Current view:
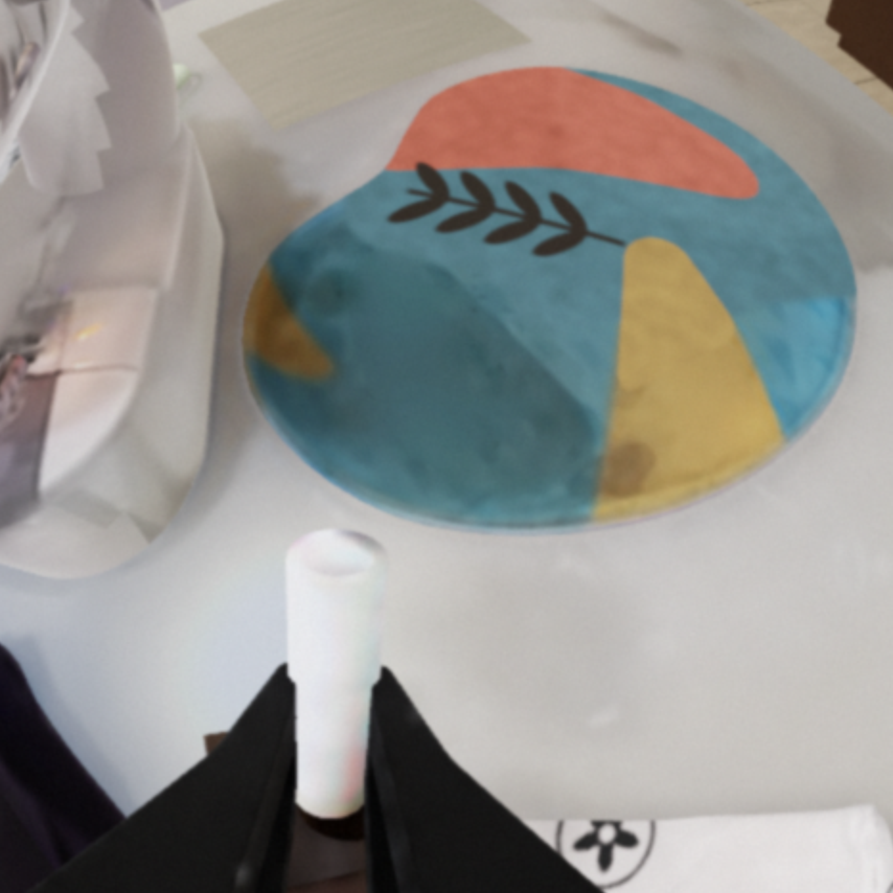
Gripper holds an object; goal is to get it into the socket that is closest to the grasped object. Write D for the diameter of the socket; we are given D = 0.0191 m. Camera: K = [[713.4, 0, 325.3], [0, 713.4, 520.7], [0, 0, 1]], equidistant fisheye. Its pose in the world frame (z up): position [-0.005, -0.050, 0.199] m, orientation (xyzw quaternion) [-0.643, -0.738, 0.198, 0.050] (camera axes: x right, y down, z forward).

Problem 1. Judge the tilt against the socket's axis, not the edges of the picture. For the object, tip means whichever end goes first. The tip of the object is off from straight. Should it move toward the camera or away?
toward
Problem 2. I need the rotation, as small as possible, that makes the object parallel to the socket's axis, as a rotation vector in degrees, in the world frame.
[2, -5, 2]
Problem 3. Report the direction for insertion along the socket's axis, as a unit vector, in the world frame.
[0.70, 0.00, -0.71]
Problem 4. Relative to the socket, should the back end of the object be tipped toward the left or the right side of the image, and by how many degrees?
Toward the left side, 2 degrees
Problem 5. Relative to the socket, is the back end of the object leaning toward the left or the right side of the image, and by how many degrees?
Toward the right side, 2 degrees
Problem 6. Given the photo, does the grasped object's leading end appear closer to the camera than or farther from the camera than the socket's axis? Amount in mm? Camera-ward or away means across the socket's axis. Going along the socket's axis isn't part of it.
0 mm
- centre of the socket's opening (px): (350, 800)
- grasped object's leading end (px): (330, 789)
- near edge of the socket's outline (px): (351, 841)
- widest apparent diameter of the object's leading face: 77 px
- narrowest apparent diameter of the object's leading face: 59 px
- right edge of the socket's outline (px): (404, 800)
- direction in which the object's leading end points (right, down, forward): [-0.02, 0.87, 0.50]
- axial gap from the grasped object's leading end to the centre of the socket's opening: 3 mm
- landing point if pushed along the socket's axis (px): (330, 799)
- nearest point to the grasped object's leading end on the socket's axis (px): (351, 790)
